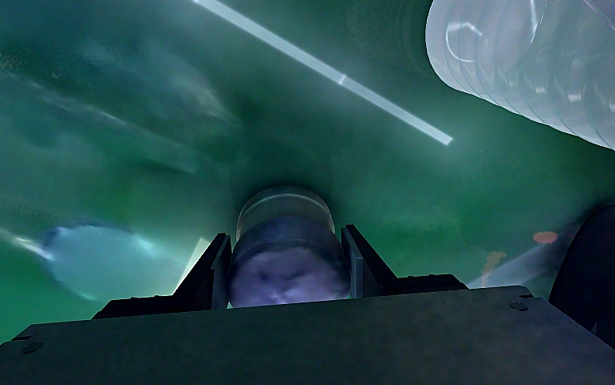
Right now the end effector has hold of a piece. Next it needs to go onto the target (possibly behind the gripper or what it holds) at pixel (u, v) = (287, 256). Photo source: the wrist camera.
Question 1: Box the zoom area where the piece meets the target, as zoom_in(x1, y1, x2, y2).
zoom_in(170, 160, 380, 370)
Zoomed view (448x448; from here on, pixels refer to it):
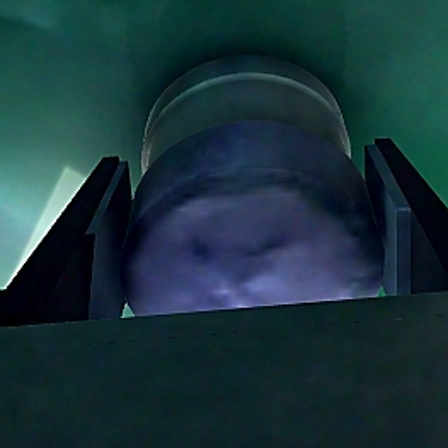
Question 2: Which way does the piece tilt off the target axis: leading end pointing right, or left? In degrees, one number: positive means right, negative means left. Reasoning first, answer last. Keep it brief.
Leading end at (252, 221)
20 mm back along its center line: (254, 280)
If it were straight, that would be at (257, 281)
The difference has a component of 2.5 px left
At about 4.29 px/mm, that's 2.5 / 4.29 = 0.6 mm
Its back end leans asin(0.6 / 20) = 2° that way, so its leading end points right
So: +2
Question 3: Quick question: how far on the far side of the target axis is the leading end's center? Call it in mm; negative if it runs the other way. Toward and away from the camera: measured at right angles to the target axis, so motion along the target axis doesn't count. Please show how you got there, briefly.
Leading end at (252, 221), target at (251, 206)
Gap along the axis ≈ 8.4 mm
Pushed straight on, it lands at (251, 199)
Its miss has a component of 7.3 px to the near side
Scale that way ≈ 2.81 px/mm
Offset = 7.3 / 2.81 = 2.6 mm
So: -2.6
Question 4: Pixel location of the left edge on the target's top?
(142, 217)
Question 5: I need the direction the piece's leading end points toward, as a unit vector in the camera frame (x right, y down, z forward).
[-0.08, -0.49, 0.87]
